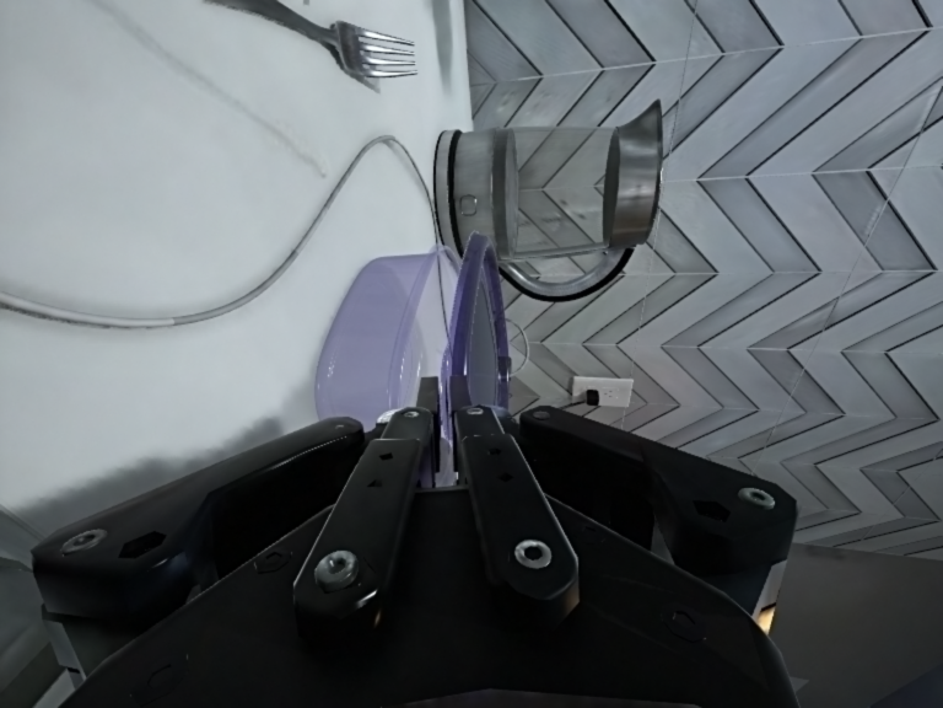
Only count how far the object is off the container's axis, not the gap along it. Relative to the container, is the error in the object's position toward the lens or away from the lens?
Toward the lens

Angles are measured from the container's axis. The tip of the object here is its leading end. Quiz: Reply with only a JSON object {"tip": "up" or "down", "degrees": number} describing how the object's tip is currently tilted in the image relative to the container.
{"tip": "down", "degrees": 3}

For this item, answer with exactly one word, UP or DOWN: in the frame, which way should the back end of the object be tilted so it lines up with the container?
DOWN

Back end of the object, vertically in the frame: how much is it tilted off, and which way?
3°, up
